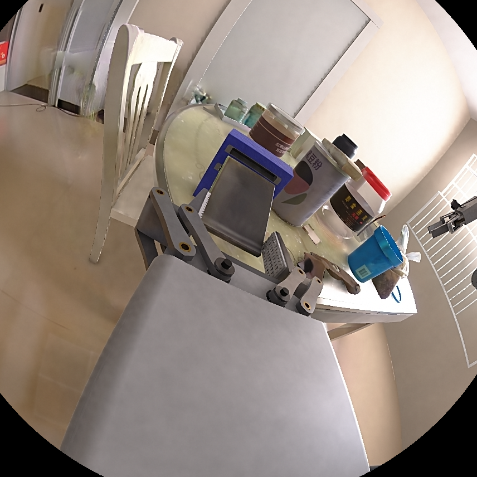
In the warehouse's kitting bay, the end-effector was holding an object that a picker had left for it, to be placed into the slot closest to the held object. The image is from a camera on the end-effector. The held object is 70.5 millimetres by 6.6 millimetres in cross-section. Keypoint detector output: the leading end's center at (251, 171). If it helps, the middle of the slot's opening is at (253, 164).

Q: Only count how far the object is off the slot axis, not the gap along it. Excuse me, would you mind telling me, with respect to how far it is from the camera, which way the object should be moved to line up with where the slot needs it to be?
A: Farther from the camera

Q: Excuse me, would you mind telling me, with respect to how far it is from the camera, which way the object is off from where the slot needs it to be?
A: Too near the camera

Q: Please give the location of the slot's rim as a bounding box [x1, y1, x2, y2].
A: [229, 147, 277, 182]

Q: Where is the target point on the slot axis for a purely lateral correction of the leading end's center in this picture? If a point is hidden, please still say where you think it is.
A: (251, 173)

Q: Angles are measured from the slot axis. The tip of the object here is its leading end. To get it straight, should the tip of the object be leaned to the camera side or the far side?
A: Lean it 13° to the far side.

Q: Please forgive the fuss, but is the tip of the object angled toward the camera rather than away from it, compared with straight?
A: Yes

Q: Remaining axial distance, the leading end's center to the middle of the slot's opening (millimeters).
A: Hard to tell at this size: roughly 21 to 50 mm. A closer look would help.

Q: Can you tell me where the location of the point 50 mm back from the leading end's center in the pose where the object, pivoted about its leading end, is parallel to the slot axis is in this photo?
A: (245, 191)

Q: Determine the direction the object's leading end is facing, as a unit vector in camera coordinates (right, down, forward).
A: [0.27, -0.73, 0.63]

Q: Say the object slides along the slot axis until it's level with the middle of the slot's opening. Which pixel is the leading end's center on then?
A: (254, 163)

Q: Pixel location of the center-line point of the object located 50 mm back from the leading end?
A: (242, 199)

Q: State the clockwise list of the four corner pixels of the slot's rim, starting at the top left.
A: (232, 147), (277, 177), (273, 182), (229, 153)

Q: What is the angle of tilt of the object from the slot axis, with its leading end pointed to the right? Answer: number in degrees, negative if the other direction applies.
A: 1

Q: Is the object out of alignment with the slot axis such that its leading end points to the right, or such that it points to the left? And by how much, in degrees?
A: Right, 1 degree

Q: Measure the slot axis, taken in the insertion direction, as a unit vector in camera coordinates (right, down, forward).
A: [0.21, -0.57, 0.79]

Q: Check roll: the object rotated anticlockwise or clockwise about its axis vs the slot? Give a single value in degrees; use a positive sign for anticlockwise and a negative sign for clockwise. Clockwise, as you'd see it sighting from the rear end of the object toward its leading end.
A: -1
